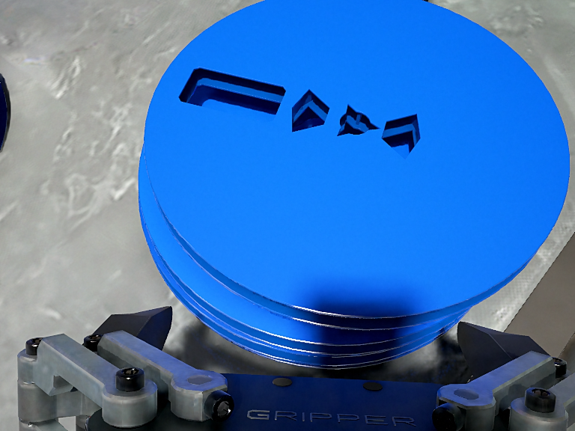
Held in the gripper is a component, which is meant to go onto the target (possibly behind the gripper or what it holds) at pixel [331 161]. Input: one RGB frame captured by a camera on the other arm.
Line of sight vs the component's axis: 40°
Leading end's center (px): [352, 140]
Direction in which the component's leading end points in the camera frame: [-0.01, 0.54, 0.84]
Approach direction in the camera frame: [-0.02, 0.53, 0.85]
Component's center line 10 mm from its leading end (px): [354, 125]
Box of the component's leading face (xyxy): [148, 8, 557, 329]
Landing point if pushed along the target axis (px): [348, 163]
